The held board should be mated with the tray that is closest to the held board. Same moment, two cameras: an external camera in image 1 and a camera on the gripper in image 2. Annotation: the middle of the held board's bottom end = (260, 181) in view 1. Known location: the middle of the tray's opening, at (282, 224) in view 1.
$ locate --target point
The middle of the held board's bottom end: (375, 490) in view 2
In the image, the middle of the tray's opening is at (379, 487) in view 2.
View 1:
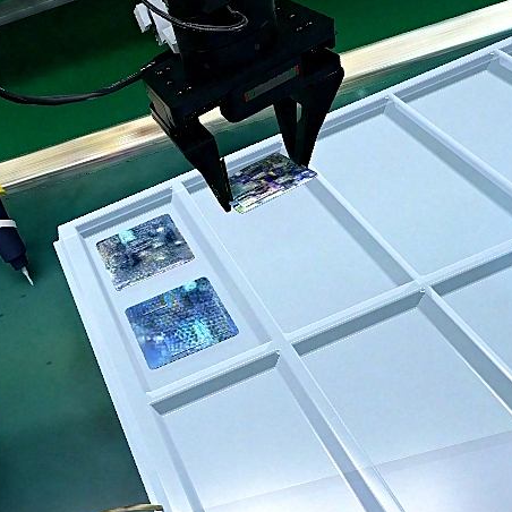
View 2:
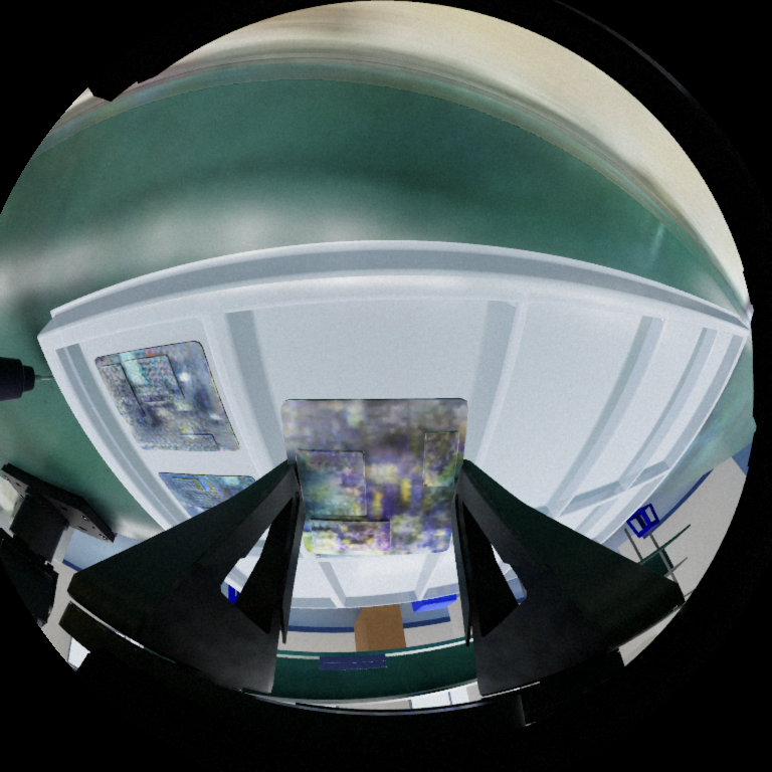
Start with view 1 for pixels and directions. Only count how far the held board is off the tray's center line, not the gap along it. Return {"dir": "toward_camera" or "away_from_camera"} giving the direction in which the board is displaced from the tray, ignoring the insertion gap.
{"dir": "away_from_camera"}
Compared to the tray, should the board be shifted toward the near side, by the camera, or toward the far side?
Toward the near side, 23 mm.
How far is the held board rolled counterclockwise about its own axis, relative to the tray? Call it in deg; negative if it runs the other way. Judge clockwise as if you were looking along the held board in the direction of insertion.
-1
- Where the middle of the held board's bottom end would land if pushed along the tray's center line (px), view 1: (260, 203)
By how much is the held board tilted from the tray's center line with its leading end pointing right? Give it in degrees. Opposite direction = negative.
14
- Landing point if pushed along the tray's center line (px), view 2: (370, 446)
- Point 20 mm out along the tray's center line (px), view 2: (384, 524)
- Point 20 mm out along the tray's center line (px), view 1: (283, 203)
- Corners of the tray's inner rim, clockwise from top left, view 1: (180, 181), (281, 139), (416, 279), (284, 335)
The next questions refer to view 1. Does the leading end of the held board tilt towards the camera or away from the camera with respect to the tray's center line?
Towards
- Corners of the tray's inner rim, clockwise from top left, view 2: (223, 312), (521, 301), (444, 546), (315, 559)
